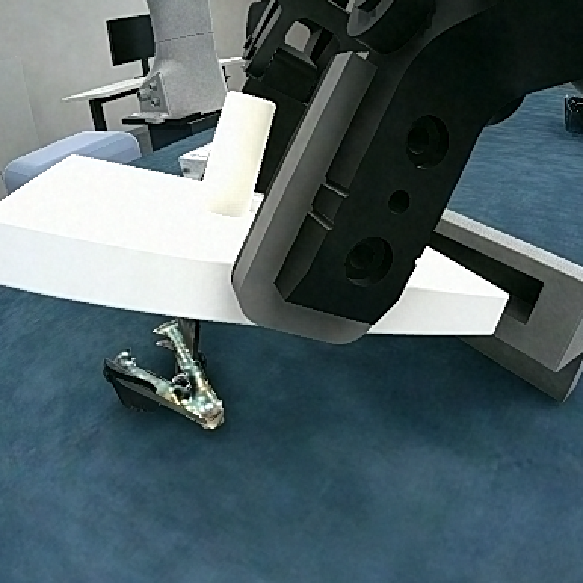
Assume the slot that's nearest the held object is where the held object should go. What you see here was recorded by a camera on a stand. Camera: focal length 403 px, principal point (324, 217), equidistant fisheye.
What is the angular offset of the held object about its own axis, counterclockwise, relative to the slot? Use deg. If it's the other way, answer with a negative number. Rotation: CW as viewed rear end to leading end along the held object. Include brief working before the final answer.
Across its leading end, its midline runs from (423, 284) to (435, 250)
Matched to the slot, that would run from (423, 284) to (436, 250)
So it's rolled about 0°
Answer: 0
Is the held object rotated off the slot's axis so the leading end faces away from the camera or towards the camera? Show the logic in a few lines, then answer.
Leading end at (429, 267)
50 mm back along its center line: (256, 239)
If it were straight, that would be at (278, 260)
The difference has a component of 29.7 px away from the camera
At about 2.54 px/mm, that's 29.7 / 2.54 = 11.7 mm
Its rear end leans asin(11.7 / 50) = 14° that way, so its leading end points towards the camera
Answer: Towards
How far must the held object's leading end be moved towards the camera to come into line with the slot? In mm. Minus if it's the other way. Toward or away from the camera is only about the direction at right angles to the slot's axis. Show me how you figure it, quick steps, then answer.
Leading end at (429, 267), slot at (446, 258)
Gap along the axis ≈ 7.5 mm
Pushed straight in, it lands at (444, 268)
Its miss has a component of 2.1 px away from the camera
Scale that way ≈ 2.83 px/mm
Offset = 2.1 / 2.83 = 0.7 mm
Answer: 0.7
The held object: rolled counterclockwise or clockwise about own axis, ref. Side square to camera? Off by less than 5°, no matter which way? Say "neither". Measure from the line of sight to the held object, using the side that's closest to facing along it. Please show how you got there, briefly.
Across its leading end, its midline runs from (423, 284) to (435, 250)
Square to the camera, that would run from (426, 285) to (432, 249)
So it's rolled about 17° clockwise
Answer: Clockwise
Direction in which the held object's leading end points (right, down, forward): [0.89, 0.18, 0.43]
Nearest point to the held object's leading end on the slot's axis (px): (432, 257)
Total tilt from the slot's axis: 14°
